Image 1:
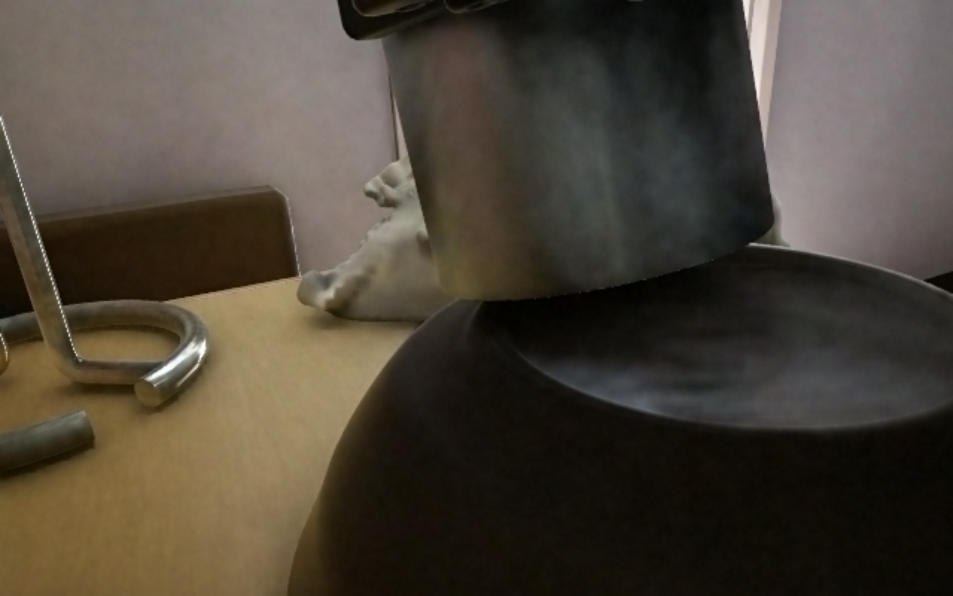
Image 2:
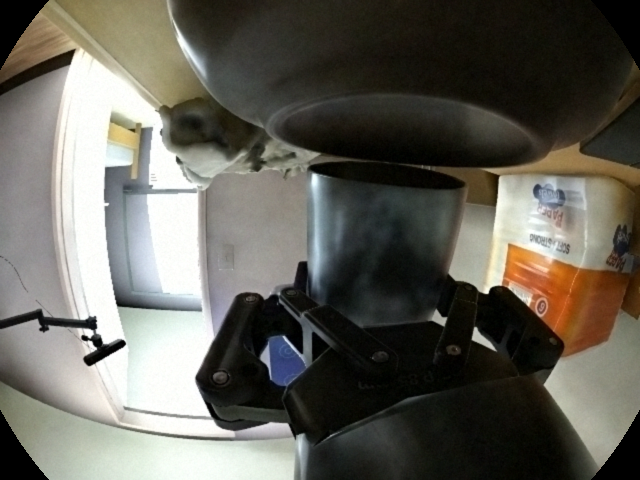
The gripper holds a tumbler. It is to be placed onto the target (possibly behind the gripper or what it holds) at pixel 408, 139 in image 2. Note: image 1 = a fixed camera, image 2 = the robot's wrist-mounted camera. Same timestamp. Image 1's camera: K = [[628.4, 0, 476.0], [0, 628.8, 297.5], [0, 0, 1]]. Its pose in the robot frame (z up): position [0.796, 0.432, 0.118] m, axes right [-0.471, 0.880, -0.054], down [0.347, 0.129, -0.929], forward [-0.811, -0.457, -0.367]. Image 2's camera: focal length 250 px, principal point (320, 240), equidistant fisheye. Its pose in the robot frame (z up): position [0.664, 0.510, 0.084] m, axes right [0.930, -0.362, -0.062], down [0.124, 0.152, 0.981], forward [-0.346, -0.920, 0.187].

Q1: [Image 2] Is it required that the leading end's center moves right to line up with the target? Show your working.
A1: Leading end at (388, 170), target at (408, 139)
Gap along the axis ≈ 9.5 mm
Pushed straight on, it lands at (389, 152)
Its miss has a component of 18.0 px left
Scale that way ≈ 2.27 px/mm
Offset = 18.0 / 2.27 = 7.9 mm
Final answer: yes
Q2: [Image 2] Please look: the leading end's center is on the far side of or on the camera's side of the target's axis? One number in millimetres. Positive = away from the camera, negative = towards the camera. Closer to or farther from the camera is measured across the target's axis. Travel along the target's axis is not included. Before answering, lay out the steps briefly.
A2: Image 2: leading end at (388, 170), target at (408, 139)
Image 1: leading end at (597, 250), target at (714, 318)
Let g be the gap along the axis, d the offset away from image 2's camera, and s the offset to the right in image 2
s ≈ -8.0 mm
In image 2 it looks 16.5 mm out along the axis: 0.97 g + 0.24 d + 0.01 s = 16.5
In image 1 it looks -28.6 mm across the axis (right is positive): -0.98 d - 0.19 s = -28.6
Solving: g = 9.5 mm, d = 30.7 mm
Final answer: 30.7
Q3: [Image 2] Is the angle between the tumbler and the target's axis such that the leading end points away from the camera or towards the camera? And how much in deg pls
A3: towards, 13°
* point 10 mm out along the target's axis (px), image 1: (718, 275)
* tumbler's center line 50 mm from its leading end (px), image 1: (556, 43)
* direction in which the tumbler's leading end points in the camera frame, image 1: [0.23, 0.95, 0.21]
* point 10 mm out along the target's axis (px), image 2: (407, 164)
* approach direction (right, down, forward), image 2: [0.06, -0.98, -0.19]
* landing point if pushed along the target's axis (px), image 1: (597, 286)
